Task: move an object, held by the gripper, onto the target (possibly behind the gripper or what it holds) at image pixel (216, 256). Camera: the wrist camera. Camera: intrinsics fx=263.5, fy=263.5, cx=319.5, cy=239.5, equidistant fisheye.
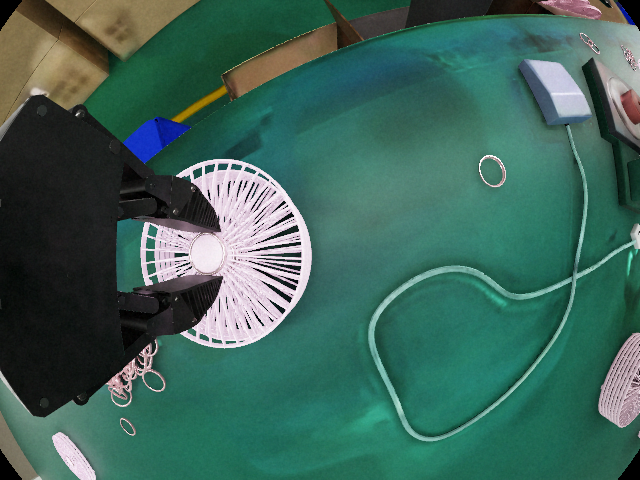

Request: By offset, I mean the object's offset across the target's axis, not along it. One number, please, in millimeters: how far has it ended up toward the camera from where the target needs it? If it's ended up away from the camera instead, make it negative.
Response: +2.5 mm

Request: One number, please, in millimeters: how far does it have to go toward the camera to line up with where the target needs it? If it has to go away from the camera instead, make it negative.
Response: -2.5 mm

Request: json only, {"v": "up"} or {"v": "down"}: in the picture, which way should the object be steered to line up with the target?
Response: {"v": "down"}
